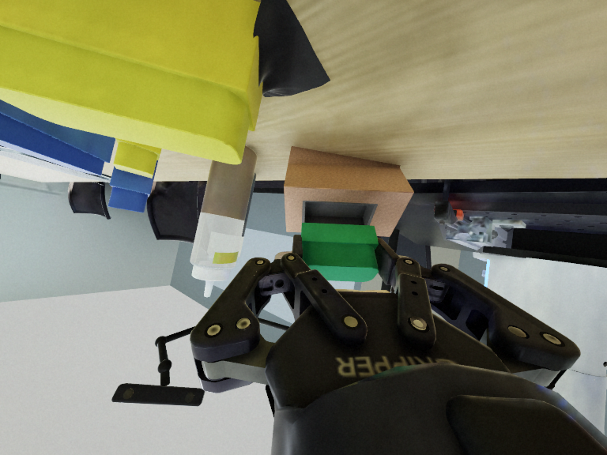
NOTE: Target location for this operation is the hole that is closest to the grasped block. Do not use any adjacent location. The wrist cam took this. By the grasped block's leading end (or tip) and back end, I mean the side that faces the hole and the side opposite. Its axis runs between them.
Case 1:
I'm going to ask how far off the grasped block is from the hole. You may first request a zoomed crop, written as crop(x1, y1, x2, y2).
crop(270, 140, 430, 300)
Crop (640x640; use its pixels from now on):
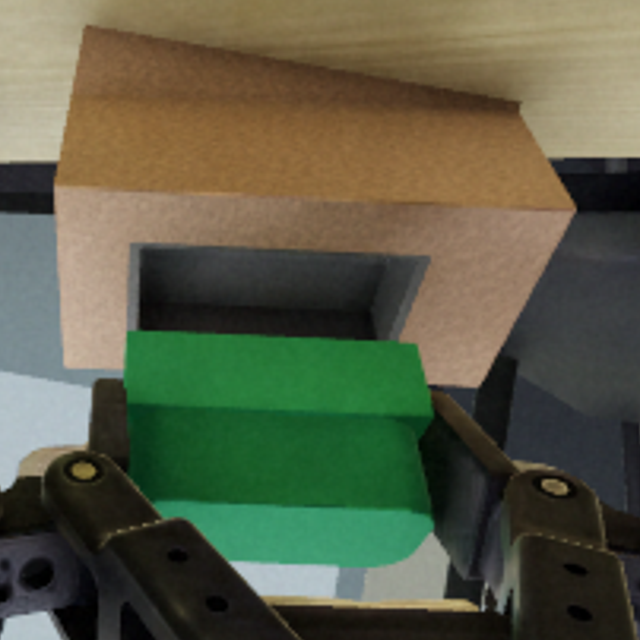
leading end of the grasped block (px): (260, 378)
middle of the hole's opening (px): (268, 304)
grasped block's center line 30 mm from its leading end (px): (271, 496)
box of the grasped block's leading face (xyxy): [122, 329, 419, 420]
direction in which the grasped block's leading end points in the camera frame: [0.03, -0.79, 0.61]
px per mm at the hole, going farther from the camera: 2.9
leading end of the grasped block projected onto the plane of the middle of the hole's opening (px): (253, 309)
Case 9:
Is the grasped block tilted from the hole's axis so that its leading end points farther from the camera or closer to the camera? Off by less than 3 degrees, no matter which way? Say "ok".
closer
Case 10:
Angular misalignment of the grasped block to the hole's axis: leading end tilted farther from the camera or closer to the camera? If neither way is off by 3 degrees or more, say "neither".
closer
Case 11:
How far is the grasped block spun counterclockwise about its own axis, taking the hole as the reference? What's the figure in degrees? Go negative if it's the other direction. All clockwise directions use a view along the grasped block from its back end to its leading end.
0
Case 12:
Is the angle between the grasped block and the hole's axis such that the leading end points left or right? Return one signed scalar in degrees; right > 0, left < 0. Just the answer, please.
1
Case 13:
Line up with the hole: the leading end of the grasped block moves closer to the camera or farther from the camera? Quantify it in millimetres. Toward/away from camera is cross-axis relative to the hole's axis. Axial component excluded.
closer, 1.1 mm
